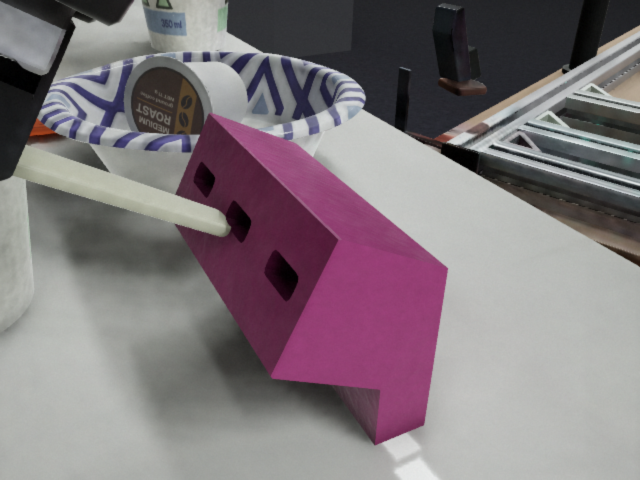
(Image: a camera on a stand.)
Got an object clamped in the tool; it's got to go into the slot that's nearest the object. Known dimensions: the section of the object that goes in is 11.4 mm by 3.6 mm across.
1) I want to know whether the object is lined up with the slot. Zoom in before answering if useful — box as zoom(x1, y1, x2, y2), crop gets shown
zoom(70, 140, 310, 380)
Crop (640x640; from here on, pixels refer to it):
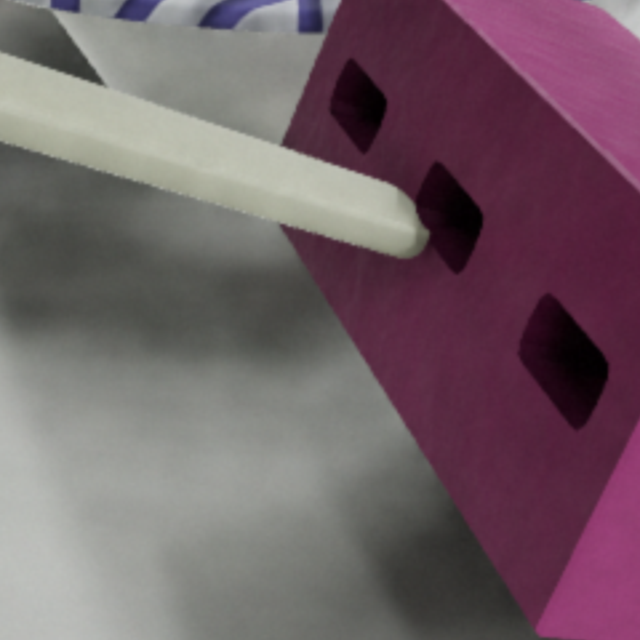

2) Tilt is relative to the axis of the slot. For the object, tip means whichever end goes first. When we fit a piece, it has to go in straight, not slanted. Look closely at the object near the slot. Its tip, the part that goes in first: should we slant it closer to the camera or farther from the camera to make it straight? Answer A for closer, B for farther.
B

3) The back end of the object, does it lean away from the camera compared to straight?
Yes

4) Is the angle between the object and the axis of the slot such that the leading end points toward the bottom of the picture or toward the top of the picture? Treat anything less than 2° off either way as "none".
Down

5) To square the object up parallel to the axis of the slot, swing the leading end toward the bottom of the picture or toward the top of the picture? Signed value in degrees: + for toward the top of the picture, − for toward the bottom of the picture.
+3

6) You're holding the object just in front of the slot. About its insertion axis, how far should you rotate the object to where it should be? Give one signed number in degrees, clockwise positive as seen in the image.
-5°

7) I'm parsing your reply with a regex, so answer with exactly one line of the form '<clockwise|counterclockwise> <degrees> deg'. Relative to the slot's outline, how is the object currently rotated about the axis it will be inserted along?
clockwise 5 deg

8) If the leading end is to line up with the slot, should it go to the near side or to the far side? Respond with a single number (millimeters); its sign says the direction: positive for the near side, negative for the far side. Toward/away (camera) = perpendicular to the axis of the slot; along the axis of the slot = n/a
+5.1

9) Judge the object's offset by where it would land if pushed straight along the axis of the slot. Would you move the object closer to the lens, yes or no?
Yes
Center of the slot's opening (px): (446, 216)
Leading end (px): (416, 227)
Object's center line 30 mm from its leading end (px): (135, 137)
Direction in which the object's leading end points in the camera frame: [0.79, 0.26, 0.55]
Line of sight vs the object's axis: 64°

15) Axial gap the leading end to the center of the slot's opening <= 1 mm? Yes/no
Yes
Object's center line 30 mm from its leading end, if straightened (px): (133, 155)
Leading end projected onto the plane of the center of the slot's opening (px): (419, 228)
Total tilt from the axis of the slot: 4°
